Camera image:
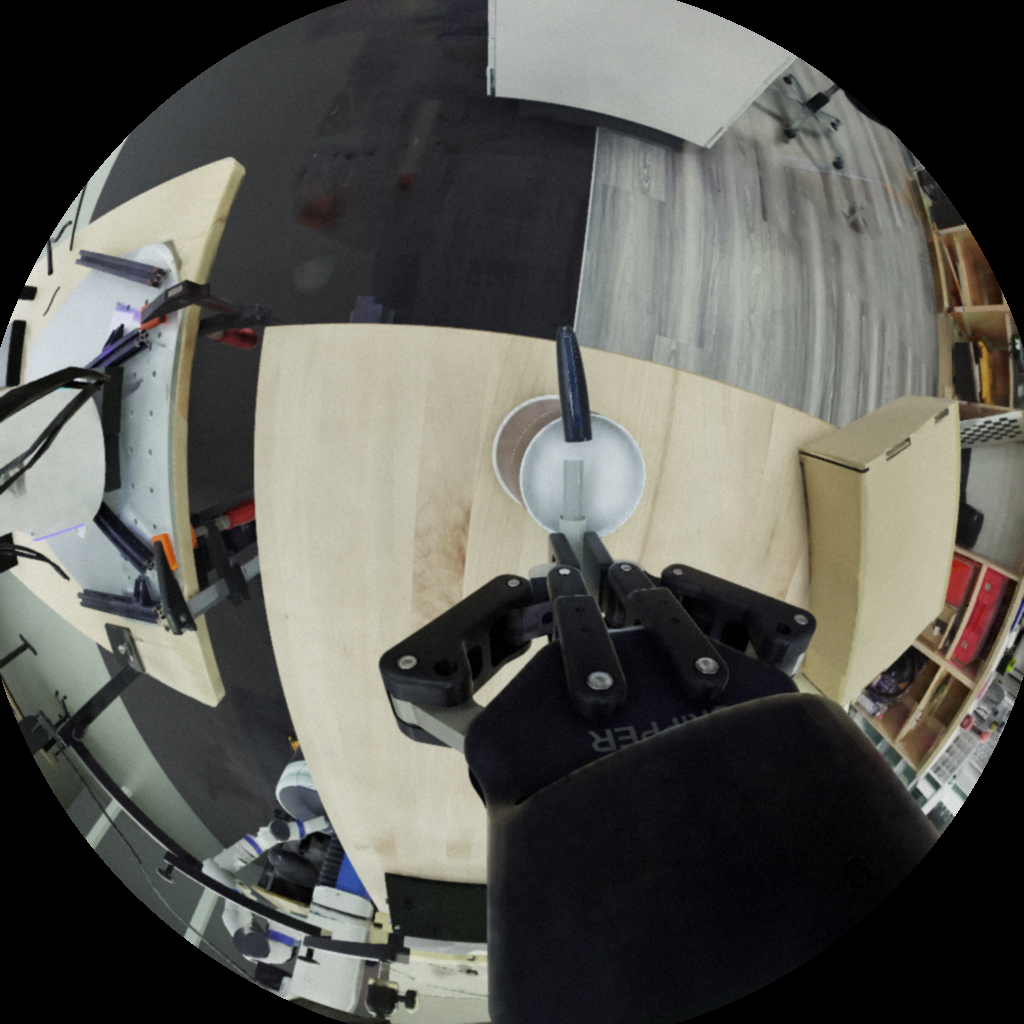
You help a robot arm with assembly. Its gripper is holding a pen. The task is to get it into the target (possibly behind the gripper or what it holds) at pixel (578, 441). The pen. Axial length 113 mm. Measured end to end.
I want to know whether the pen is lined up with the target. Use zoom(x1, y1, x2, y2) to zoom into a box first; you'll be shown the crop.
zoom(510, 430, 630, 550)
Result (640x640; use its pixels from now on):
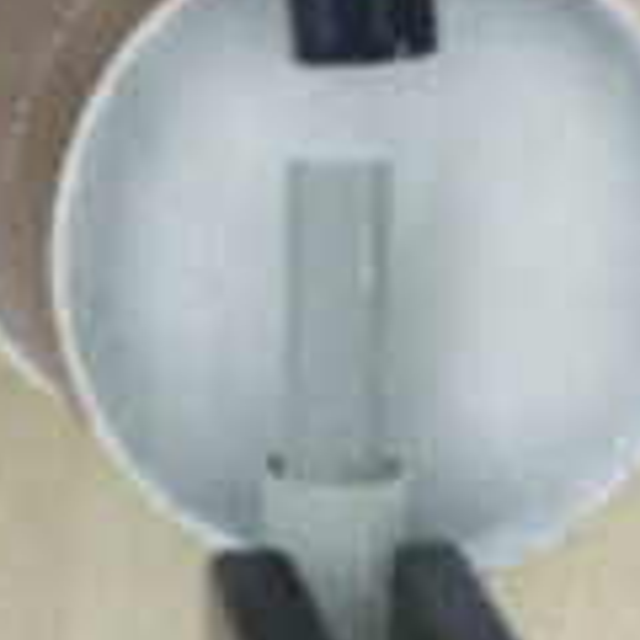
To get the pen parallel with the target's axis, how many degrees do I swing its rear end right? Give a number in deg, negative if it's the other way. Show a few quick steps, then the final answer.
Leading end at (339,154)
30 mm back along its center line: (333,503)
If it were straight, that would be at (370,501)
The difference has a component of 36.8 px left
At about 11.6 px/mm, that's 36.8 / 11.6 = 3.2 mm
Its rear end leans asin(3.2 / 30) = 6° that way, so its leading end points right
Answer: 6
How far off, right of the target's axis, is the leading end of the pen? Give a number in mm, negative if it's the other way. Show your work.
Leading end at (339,154), target at (366,58)
Gap along the axis ≈ 7.7 mm
Pushed straight in, it lands at (330,62)
Its miss has a component of 36.8 px left
Scale that way ≈ 12.18 px/mm
Offset = 36.8 / 12.18 = 3.0 mm
Answer: -3.0
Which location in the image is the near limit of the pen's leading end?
(339,161)
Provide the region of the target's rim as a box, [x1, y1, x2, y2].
[303, 51, 429, 66]
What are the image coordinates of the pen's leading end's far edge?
(339,147)
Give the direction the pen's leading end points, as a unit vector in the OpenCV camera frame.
[-0.02, -0.96, -0.27]
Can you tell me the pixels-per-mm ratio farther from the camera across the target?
1.0
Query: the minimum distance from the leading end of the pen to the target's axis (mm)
3.0 mm
